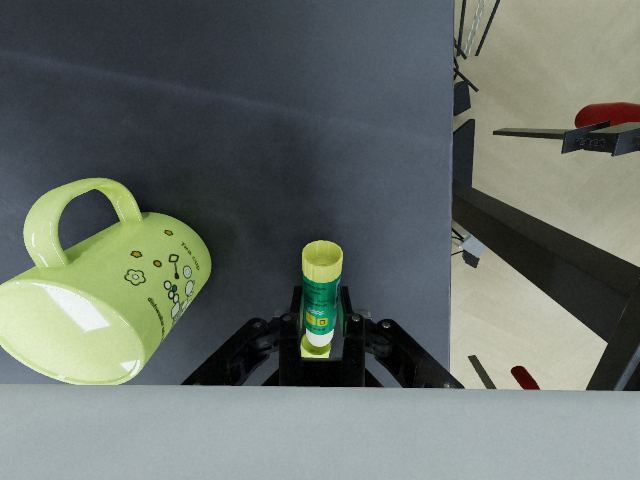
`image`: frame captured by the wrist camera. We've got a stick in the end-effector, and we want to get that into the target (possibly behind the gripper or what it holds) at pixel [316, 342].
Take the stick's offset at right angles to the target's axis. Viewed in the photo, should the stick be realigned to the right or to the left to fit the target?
Left

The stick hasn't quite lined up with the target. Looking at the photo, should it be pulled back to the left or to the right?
It should be pulled back to the left.

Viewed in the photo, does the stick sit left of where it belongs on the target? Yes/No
No

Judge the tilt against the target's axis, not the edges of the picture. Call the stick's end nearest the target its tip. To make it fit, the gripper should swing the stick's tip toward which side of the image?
Left

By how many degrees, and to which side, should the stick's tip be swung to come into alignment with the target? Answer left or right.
5.1 degrees, left

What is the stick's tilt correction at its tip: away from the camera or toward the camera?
The tip needs 12.6° toward the camera.

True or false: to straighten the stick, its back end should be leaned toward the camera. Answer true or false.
false
